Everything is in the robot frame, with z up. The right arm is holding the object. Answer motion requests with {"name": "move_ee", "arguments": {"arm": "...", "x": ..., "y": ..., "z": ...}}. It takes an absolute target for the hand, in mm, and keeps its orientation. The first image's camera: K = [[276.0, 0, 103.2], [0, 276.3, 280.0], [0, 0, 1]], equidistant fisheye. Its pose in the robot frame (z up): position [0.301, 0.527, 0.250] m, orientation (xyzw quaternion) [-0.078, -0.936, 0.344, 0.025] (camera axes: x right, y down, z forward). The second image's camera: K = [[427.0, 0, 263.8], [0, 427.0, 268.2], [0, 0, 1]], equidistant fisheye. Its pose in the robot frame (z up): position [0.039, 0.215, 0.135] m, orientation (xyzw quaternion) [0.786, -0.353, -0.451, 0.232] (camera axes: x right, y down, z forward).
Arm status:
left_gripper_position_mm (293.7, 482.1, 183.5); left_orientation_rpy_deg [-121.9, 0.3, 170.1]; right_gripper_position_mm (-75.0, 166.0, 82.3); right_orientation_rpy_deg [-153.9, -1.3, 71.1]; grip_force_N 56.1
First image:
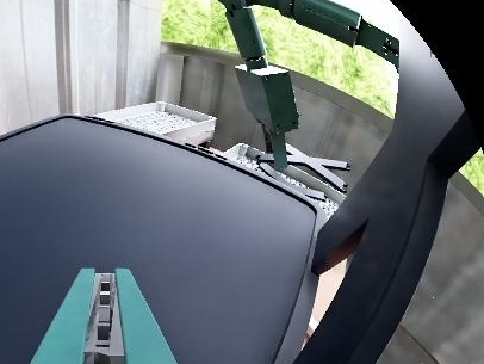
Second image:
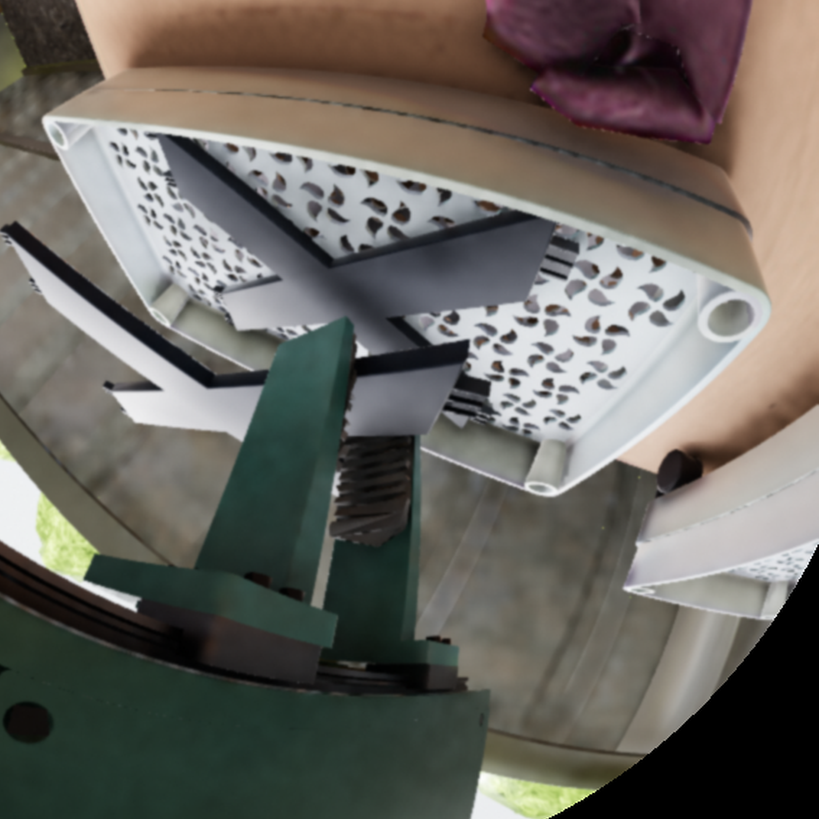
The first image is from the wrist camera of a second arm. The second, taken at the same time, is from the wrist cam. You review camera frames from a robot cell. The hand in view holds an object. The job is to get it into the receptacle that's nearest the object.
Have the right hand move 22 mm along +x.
{"name": "move_ee", "arguments": {"arm": "right", "x": -53.0, "y": 166.0, "z": 82.3}}
